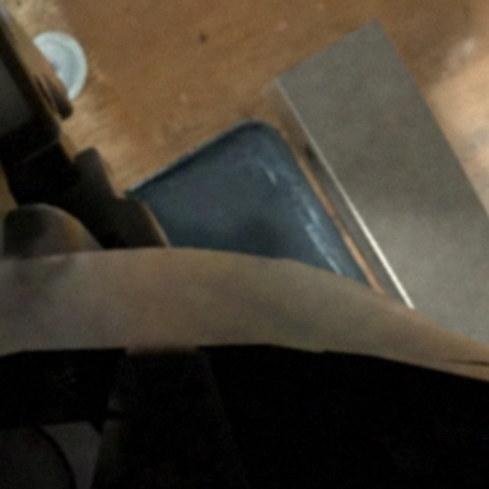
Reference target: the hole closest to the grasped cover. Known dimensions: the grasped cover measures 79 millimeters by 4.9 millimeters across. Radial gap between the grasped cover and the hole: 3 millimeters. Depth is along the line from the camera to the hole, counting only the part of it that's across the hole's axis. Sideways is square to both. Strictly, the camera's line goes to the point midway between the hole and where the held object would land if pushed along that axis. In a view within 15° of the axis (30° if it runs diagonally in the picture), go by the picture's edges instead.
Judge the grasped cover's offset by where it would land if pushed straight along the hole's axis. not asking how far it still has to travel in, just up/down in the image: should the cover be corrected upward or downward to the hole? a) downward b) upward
a
